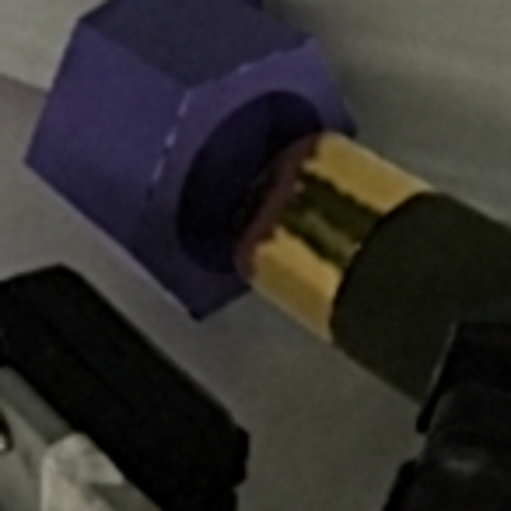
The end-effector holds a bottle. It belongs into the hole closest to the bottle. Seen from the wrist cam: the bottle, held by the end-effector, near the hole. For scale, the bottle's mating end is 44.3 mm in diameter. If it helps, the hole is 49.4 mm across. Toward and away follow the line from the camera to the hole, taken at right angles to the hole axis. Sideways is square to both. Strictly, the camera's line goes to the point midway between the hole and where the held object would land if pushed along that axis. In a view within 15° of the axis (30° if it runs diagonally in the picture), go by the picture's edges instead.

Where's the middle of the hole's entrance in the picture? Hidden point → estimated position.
(255, 185)
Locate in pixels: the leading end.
(294, 209)
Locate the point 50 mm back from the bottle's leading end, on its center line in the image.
(455, 310)
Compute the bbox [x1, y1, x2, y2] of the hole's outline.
[176, 90, 323, 274]
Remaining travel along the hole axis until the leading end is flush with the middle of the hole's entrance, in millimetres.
4.1 mm
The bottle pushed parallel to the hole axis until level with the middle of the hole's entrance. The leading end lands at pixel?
(283, 202)
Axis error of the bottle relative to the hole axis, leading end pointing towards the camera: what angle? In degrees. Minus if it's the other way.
1
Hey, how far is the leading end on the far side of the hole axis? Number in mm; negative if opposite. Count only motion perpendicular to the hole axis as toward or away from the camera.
14.0
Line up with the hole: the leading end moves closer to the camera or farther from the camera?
closer
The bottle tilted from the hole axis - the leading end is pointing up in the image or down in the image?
up
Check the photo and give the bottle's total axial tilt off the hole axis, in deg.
2 deg
